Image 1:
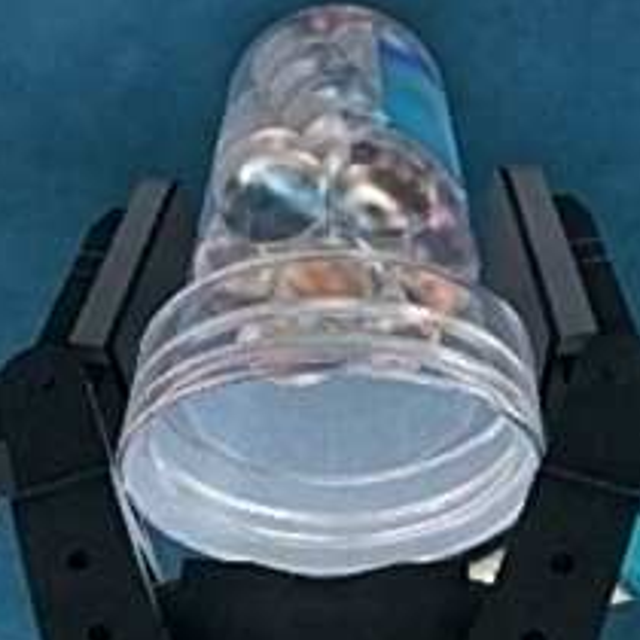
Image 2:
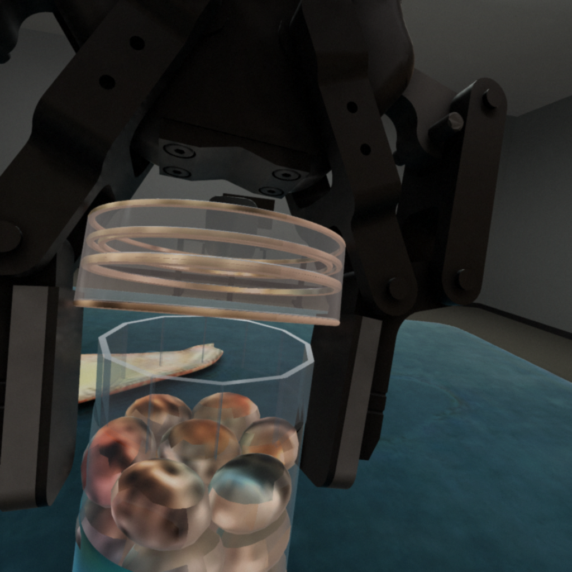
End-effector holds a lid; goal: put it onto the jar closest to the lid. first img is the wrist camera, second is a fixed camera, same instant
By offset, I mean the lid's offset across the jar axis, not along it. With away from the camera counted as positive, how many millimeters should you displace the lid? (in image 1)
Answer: 4.7 mm

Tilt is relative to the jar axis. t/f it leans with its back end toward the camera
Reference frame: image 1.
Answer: false

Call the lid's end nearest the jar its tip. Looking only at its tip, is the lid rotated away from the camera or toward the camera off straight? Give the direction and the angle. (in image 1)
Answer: Toward the camera, 14°

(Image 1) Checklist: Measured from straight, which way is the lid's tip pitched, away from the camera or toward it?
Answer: The tip is pitched 14° toward the camera.
